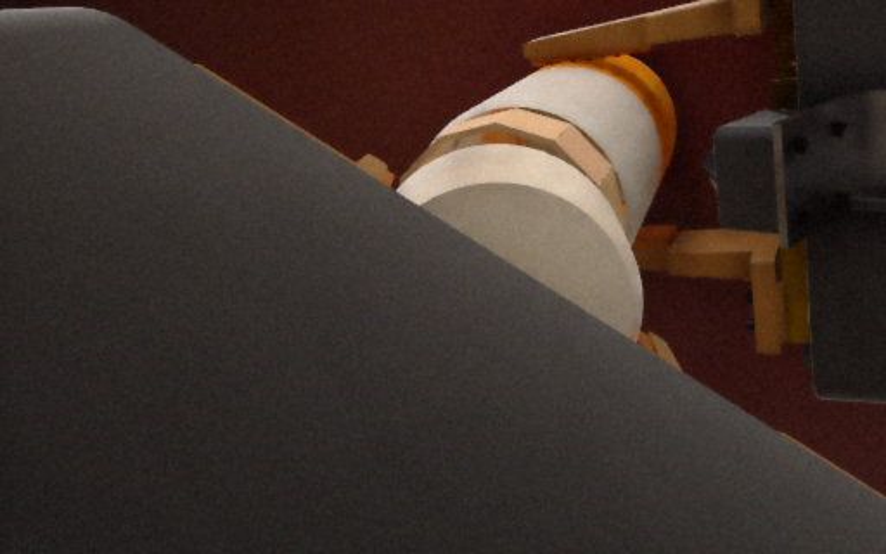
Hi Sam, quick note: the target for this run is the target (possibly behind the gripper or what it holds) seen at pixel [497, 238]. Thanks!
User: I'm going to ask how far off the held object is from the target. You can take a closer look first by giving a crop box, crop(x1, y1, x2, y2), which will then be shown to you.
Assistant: crop(340, 0, 860, 520)
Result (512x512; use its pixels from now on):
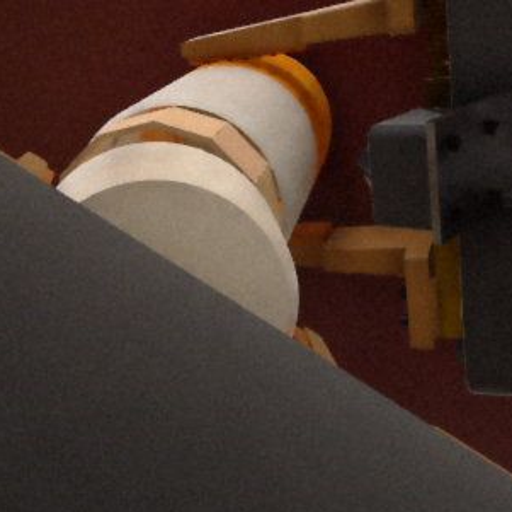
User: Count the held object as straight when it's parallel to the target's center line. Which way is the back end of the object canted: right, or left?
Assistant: It's canted right.
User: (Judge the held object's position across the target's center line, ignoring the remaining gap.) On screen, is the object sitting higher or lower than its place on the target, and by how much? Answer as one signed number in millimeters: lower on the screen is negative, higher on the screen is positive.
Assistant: -4 mm
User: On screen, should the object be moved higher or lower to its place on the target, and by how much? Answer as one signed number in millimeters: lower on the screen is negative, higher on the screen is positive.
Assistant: +4 mm
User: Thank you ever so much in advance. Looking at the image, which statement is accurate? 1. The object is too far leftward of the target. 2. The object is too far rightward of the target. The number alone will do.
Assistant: 2
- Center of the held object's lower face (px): (155, 268)
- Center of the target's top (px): (155, 234)
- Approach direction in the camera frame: [0.31, -0.33, 0.89]
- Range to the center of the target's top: 19.6 cm
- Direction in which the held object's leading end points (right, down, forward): [0.06, -0.33, 0.94]
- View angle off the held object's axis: 19°
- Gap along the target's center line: 11 mm
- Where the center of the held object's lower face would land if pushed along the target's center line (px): (168, 252)
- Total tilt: 15°
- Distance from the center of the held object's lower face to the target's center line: 5 mm
